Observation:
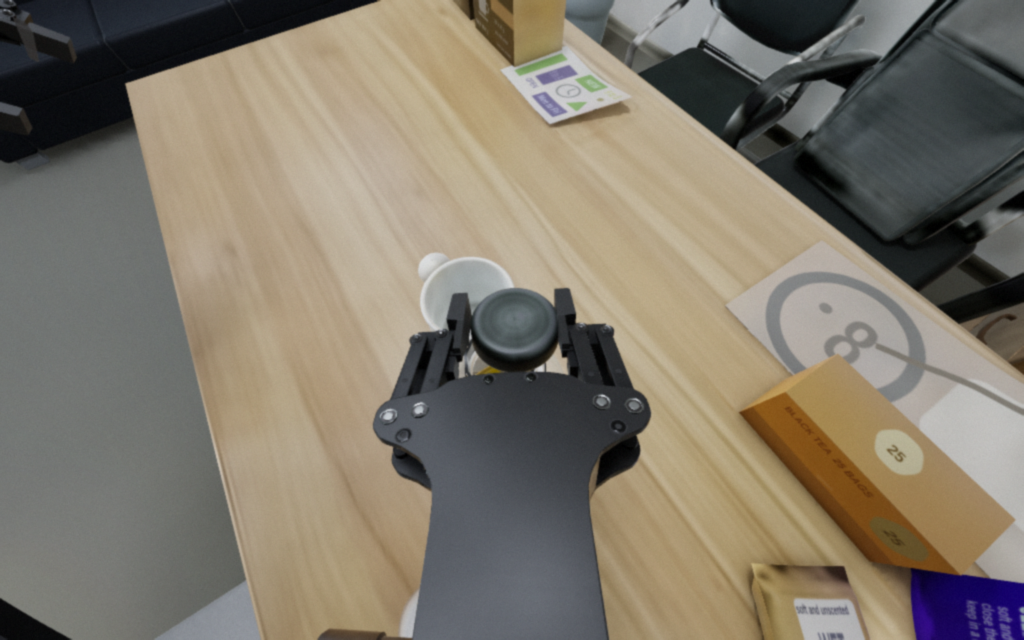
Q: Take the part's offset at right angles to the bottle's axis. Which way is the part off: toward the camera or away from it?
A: Away from the camera, 9 mm.
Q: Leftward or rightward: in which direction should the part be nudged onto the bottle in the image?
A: Leftward
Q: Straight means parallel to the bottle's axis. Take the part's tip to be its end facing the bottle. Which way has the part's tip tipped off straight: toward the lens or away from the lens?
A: Toward the lens, by 10°.
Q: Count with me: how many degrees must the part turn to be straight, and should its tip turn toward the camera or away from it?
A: 10 degrees, away from the camera.
